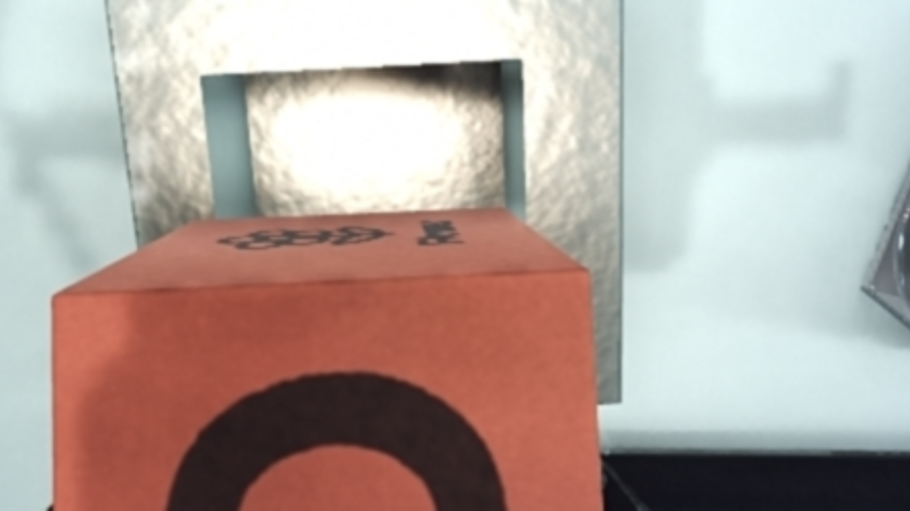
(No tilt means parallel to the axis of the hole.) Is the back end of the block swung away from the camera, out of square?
No

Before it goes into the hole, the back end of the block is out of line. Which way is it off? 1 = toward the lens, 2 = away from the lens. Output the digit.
1

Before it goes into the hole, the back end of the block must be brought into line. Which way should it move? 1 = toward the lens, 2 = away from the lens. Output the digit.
2

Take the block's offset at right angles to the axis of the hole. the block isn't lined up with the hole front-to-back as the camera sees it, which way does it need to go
forward, toward the camera

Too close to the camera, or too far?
Too far.
